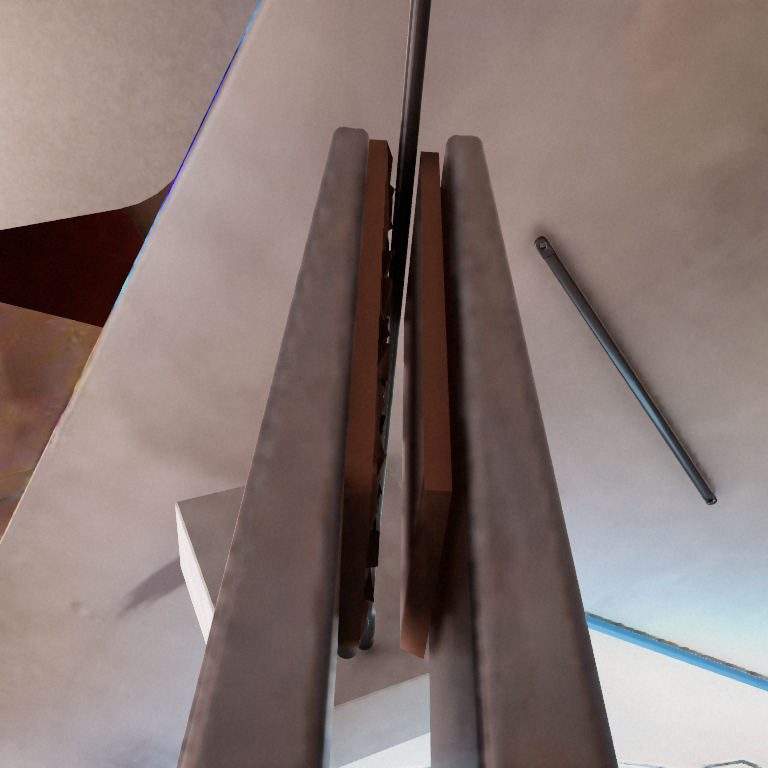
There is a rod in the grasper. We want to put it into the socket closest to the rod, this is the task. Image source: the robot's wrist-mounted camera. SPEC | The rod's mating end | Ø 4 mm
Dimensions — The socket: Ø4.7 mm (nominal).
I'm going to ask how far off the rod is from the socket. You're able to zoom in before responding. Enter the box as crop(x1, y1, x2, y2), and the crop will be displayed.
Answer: crop(300, 590, 410, 700)
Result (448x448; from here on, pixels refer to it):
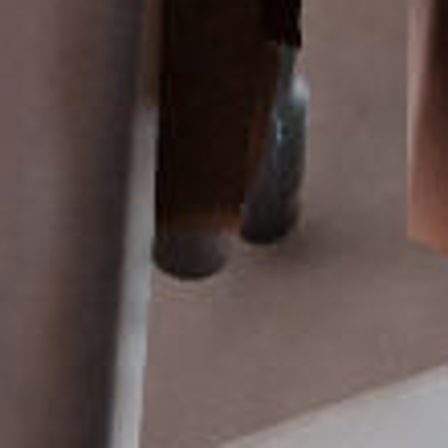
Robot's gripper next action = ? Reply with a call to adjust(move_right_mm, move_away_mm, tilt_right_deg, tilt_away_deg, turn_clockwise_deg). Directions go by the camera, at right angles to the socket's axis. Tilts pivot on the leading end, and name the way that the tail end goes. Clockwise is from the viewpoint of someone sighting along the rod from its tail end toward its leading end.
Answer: adjust(-3.5, -1.5, 1, 10, 0)
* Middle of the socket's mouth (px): (189, 241)
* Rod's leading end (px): (260, 222)
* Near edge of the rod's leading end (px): (257, 256)
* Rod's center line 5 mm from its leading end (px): (264, 176)
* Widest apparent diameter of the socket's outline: 91 px
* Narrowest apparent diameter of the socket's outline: 77 px
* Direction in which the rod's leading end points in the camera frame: [-0.06, 0.69, 0.72]
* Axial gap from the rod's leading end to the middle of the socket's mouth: 0.0 mm
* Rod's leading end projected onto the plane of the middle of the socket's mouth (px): (260, 222)
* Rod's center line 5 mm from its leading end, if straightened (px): (267, 161)
